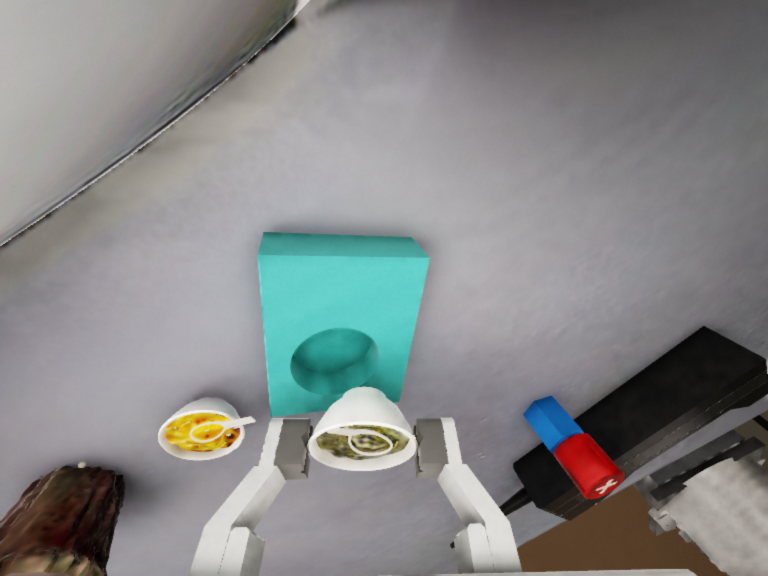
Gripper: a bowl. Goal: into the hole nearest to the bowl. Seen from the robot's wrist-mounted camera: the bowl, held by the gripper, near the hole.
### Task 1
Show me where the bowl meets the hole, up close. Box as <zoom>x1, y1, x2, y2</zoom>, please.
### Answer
<zoom>250, 300, 450, 500</zoom>
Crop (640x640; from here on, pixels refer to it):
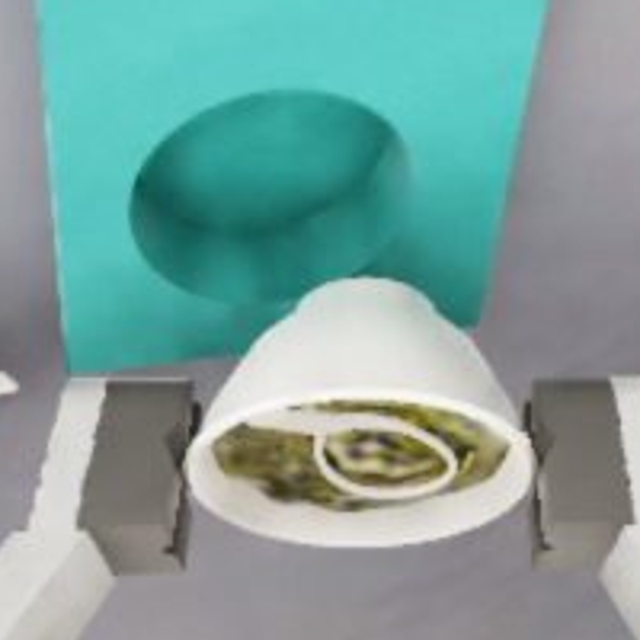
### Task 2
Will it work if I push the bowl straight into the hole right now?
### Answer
No. Tilt the bowl's back end 13 degrees right and 8 degrees towards the camera, pivoting on its leading end. Move the bowl 9.4 mm left and 7.4 mm towards the camera. Then guide it straight in.
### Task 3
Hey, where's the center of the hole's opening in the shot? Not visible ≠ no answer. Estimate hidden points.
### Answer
(276, 203)
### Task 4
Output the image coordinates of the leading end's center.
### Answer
(365, 317)
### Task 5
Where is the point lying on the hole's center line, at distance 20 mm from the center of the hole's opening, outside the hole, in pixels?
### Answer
(293, 309)
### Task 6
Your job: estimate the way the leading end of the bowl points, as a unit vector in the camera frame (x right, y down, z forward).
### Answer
[-0.02, -0.64, 0.77]
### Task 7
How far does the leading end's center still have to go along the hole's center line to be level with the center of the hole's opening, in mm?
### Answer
18.0 mm
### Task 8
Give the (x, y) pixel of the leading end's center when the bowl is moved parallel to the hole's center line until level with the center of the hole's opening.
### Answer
(344, 224)
